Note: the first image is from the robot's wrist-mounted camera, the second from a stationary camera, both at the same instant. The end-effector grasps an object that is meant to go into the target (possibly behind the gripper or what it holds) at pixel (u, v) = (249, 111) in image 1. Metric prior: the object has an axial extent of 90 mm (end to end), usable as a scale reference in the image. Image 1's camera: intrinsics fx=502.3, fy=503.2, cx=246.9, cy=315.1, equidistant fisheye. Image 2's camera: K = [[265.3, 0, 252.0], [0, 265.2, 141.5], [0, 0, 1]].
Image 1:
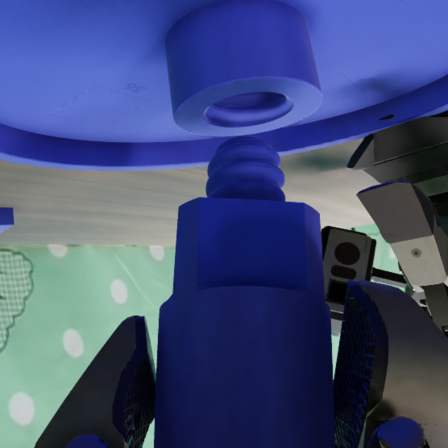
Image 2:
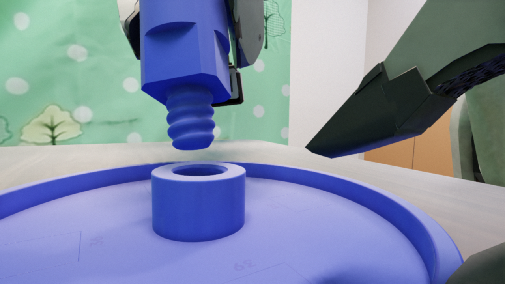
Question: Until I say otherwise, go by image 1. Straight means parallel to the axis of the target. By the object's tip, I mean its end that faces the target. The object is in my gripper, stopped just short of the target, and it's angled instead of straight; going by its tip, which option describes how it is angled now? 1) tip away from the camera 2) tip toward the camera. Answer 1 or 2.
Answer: 1
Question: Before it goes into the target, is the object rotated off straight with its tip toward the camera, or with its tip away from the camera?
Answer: It's rotated with its tip away from the camera.
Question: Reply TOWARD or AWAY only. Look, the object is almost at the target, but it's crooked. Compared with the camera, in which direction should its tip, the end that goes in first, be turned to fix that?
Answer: TOWARD
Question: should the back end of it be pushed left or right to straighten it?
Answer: right
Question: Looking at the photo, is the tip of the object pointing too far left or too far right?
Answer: It's pointing too far right.
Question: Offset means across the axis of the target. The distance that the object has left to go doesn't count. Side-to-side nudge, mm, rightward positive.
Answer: 2.9 mm
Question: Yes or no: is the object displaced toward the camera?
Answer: No
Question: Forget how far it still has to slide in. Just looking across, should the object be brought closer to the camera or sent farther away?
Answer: closer
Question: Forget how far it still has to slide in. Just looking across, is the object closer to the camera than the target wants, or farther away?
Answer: farther away
